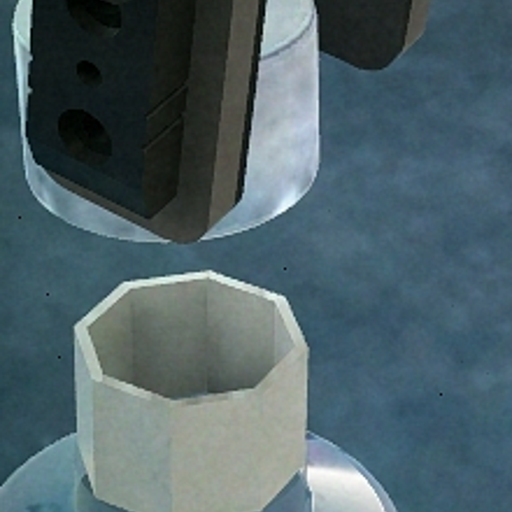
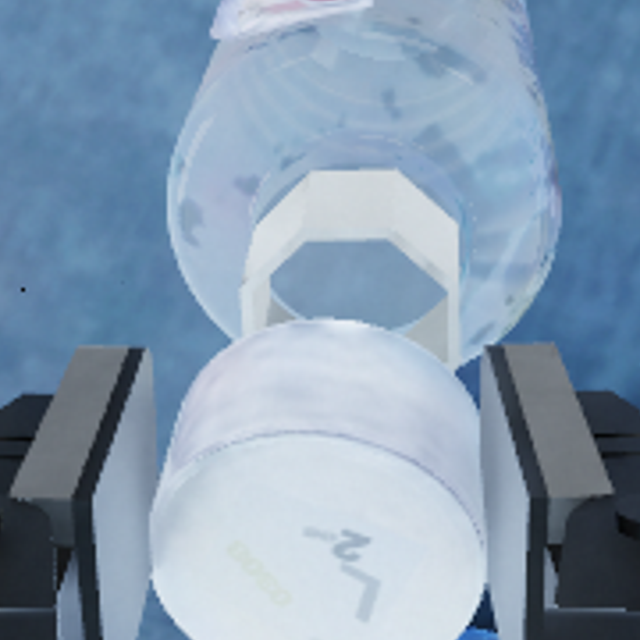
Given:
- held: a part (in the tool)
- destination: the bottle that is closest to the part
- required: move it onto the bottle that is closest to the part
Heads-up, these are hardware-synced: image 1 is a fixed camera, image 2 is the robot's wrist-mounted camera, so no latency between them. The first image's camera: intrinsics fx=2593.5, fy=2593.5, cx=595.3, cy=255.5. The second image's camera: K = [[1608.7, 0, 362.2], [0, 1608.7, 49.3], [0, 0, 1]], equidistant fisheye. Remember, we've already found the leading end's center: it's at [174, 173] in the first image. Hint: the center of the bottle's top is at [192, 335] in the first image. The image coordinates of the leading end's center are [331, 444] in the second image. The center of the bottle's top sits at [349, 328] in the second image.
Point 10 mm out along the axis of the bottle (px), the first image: [192, 266]
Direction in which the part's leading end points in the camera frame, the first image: [-0.04, 0.85, 0.52]
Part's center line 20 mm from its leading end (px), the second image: [315, 563]
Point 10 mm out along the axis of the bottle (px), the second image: [345, 368]
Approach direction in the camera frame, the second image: [0.04, -0.30, 0.95]
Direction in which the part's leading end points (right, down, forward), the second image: [0.06, -0.37, 0.93]
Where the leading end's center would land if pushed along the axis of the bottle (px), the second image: [341, 351]
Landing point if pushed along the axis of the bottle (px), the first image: [173, 322]
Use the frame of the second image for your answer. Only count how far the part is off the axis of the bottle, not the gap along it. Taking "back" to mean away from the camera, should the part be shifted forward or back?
forward
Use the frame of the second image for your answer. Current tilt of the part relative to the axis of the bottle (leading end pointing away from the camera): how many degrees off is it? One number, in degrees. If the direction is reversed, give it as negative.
-4
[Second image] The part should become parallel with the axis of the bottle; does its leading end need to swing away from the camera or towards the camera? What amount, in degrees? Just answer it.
Away, 4 deg
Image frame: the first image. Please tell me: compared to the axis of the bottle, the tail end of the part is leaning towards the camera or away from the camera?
Away
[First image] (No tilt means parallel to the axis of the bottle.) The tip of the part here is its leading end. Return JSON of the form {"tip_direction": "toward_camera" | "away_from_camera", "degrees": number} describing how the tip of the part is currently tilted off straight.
{"tip_direction": "toward_camera", "degrees": 4}
